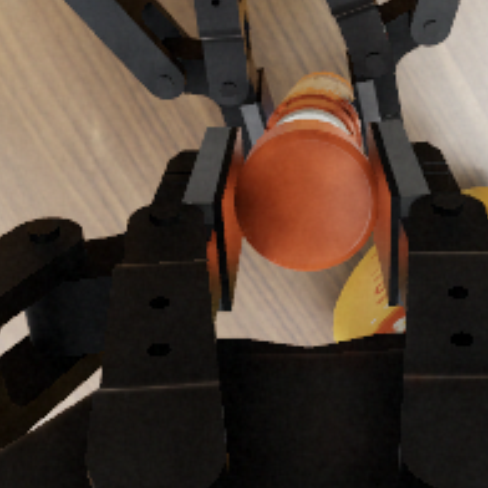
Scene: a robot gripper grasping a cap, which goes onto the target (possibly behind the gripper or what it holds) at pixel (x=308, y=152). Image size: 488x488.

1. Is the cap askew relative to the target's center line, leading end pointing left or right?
left
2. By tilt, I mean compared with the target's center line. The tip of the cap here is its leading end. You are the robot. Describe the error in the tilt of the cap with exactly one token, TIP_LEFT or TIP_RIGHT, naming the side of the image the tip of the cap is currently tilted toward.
TIP_LEFT
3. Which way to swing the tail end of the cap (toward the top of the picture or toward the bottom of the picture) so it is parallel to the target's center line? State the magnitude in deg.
3° down
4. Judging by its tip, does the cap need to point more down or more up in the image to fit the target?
up
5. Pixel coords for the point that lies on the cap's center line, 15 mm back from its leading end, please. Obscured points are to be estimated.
(306, 193)
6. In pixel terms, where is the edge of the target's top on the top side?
(308, 109)
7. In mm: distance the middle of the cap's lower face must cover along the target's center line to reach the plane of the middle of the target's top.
Can't tell exactly from nearly end-on: roughly 31 to 51 mm. A side view would help.
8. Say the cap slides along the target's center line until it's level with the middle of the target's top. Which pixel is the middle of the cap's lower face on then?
(314, 153)
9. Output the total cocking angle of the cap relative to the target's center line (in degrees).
6
